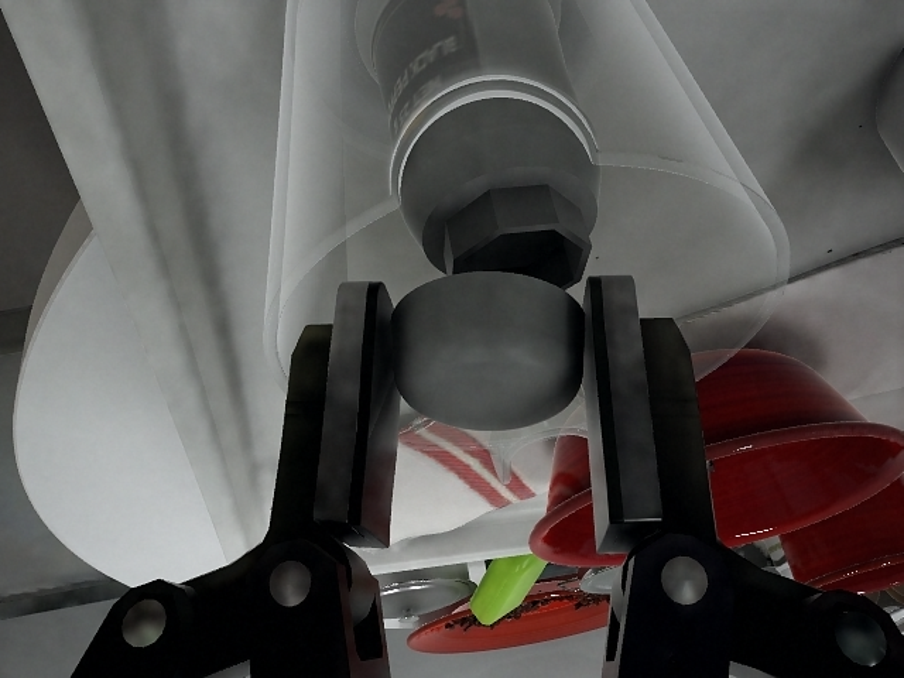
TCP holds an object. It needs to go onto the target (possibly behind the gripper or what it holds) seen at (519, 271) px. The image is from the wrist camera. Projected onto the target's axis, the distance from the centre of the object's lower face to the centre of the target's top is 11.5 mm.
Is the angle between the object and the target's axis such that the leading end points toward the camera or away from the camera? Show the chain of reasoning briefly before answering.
Leading end at [487, 330]
10 mm back along its center line: [487, 385]
If it were straight, that would be at [499, 385]
The difference has a component of 1.2 px toward the camera
At about 2.96 px/mm, that's 1.2 / 2.96 = 0.4 mm
Its back end leans asin(0.4 / 10) = 2° that way, so its leading end points away from the camera
Answer: Away
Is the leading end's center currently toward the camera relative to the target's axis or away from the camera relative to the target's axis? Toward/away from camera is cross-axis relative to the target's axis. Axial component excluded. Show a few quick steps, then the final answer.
Leading end at [487, 330], target at [519, 271]
Gap along the axis ≈ 11.5 mm
Pushed straight on, it lands at [475, 272]
Its miss has a component of 9.0 px toward the camera
Scale that way ≈ 3.43 px/mm
Offset = 9.0 / 3.43 = 2.6 mm
Answer: Toward
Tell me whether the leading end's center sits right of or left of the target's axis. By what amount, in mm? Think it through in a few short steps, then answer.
Leading end at [487, 330], target at [519, 271]
Gap along the axis ≈ 11.5 mm
Pushed straight on, it lands at [475, 272]
Its miss has a component of 43.3 px left
Scale that way ≈ 5.96 px/mm
Offset = 43.3 / 5.96 = 7.3 mm
Answer: Left, 7.3 mm
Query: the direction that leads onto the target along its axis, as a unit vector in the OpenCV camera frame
[-0.15, -0.85, 0.51]
